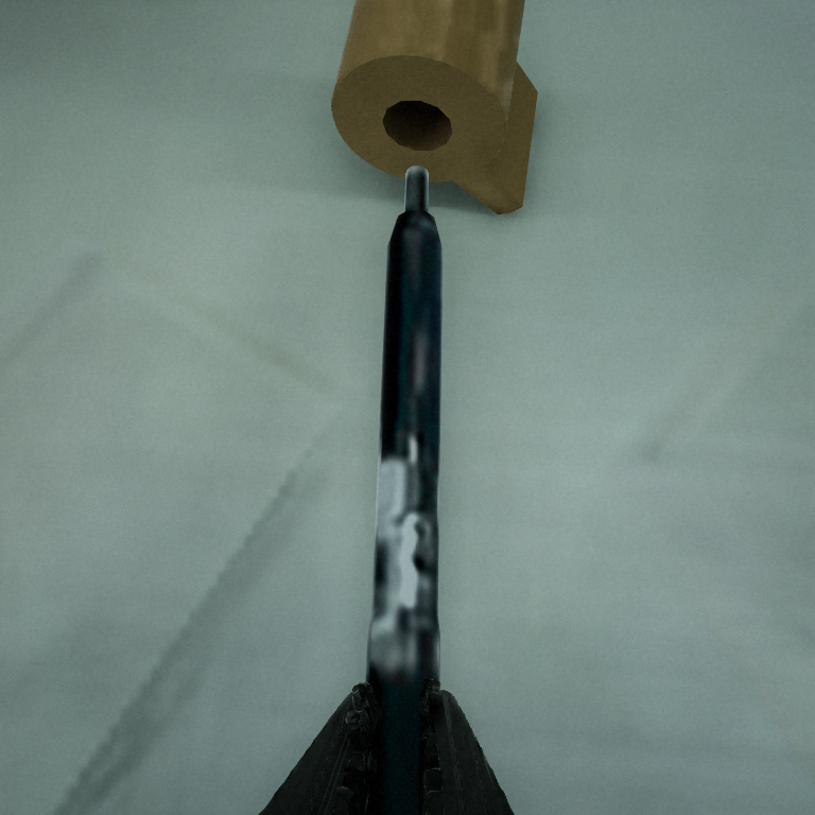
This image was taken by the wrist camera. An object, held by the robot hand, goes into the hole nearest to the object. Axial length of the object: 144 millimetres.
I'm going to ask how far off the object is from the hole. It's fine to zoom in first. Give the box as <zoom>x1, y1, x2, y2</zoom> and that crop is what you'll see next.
<zoom>260, 0, 560, 300</zoom>
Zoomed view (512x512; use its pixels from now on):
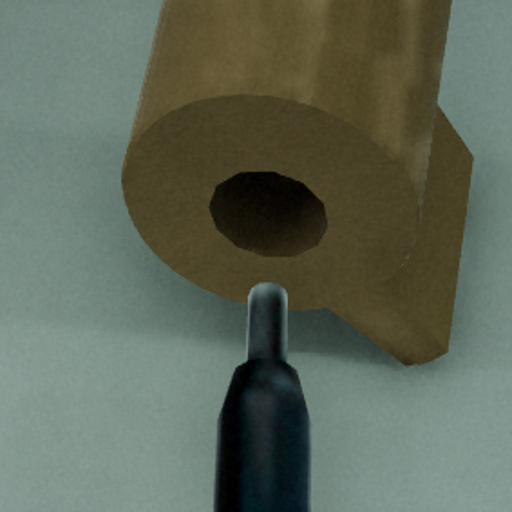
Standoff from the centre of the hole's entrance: 10.4 mm
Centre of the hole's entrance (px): (268, 216)
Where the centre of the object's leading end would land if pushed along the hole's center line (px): (281, 222)

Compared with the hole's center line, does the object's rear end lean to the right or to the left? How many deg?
7° right

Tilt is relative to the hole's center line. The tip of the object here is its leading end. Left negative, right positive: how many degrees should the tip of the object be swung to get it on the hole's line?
7°
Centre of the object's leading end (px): (268, 295)

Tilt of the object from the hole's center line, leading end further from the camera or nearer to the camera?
Further

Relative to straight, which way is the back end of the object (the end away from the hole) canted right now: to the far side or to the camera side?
Camera side
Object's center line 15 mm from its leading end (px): (265, 405)
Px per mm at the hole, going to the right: 8.4
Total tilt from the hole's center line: 8°
